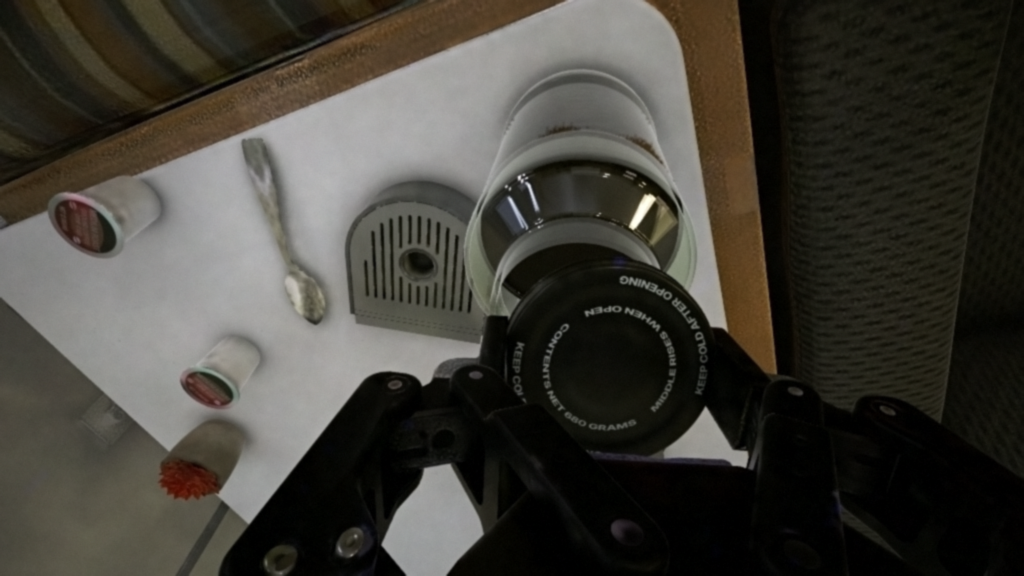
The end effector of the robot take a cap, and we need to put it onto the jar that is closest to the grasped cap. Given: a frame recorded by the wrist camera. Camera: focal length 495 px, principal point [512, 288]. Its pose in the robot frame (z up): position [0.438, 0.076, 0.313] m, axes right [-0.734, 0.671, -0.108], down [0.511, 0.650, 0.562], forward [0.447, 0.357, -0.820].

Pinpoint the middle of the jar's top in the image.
[577, 314]
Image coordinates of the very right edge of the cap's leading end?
[708, 352]
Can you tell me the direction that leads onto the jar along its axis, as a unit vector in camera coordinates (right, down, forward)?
[0.11, -0.56, 0.82]
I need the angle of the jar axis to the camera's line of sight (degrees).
37.3°
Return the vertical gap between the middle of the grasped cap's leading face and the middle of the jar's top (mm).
14 mm
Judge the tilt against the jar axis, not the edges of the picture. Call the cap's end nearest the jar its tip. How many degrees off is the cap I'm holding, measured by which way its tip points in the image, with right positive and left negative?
-7.9°
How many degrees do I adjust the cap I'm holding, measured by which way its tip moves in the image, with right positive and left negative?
7.9°
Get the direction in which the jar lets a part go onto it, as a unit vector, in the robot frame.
[0.00, 0.00, -1.00]
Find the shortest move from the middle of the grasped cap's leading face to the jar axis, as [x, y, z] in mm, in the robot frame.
[2.2, -11.1, 0.0]
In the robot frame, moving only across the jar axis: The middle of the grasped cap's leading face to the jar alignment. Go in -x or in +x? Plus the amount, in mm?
+x, 2 mm
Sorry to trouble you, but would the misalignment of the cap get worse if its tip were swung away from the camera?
Yes
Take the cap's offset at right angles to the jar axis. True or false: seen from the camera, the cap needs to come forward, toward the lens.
True
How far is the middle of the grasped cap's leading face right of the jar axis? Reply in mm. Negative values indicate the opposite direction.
8
